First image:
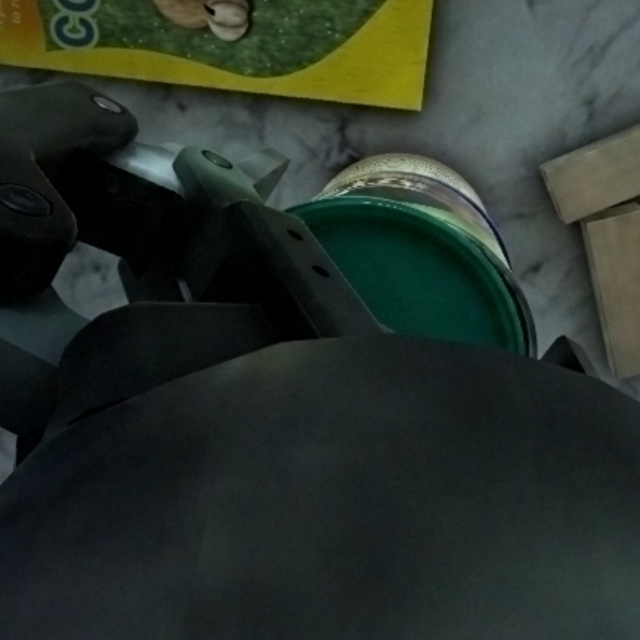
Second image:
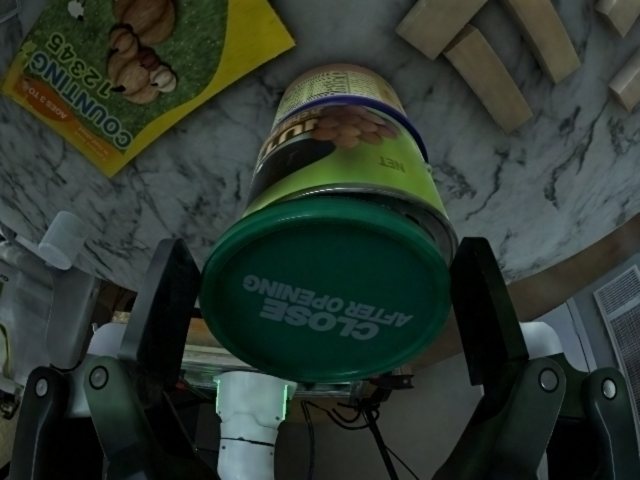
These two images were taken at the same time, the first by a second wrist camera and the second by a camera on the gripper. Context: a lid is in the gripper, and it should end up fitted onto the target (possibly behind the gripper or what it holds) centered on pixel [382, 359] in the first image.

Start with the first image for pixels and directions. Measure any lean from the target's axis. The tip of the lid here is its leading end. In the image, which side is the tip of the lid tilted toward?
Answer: Left

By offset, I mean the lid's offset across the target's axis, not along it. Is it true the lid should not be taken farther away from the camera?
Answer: No

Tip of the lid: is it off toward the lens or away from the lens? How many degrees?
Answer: Away from the lens, 12°

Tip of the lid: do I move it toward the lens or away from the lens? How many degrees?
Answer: Toward the lens, 12°
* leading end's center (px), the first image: [353, 365]
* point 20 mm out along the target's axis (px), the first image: [377, 395]
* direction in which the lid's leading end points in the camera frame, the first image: [-0.10, -0.09, 0.99]
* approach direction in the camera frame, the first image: [0.03, -0.27, 0.96]
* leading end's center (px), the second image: [325, 306]
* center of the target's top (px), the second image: [347, 277]
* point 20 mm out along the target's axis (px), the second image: [348, 326]
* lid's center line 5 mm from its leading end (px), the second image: [325, 317]
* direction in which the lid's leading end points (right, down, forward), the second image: [0.02, -0.59, 0.80]
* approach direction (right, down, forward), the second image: [0.02, -0.76, 0.65]
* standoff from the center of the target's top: 12.3 mm
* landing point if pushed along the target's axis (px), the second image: [325, 277]
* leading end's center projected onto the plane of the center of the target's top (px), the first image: [358, 345]

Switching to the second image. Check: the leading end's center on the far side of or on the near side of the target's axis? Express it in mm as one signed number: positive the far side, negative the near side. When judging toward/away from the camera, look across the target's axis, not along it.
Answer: +0.1

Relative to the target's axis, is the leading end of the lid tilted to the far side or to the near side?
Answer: far side

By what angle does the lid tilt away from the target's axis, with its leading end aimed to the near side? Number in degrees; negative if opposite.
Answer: -13
